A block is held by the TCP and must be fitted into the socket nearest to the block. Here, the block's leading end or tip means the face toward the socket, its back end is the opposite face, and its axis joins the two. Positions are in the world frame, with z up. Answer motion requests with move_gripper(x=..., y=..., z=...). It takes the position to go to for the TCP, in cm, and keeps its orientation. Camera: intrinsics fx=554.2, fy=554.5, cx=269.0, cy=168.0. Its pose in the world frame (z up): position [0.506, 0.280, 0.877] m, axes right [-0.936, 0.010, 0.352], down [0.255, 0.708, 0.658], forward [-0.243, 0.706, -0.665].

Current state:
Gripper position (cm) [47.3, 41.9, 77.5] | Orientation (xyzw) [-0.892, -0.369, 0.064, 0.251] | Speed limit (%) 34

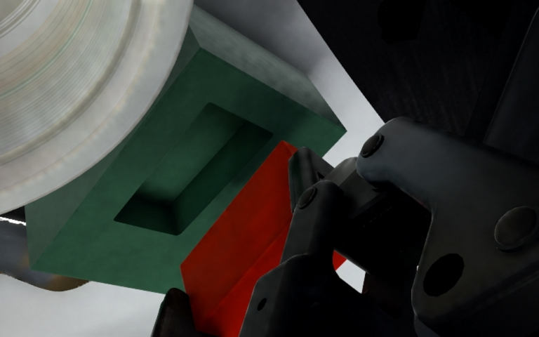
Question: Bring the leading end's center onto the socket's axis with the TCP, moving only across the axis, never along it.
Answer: move_gripper(x=48.8, y=42.3, z=77.5)

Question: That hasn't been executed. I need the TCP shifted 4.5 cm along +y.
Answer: move_gripper(x=47.3, y=46.4, z=77.5)
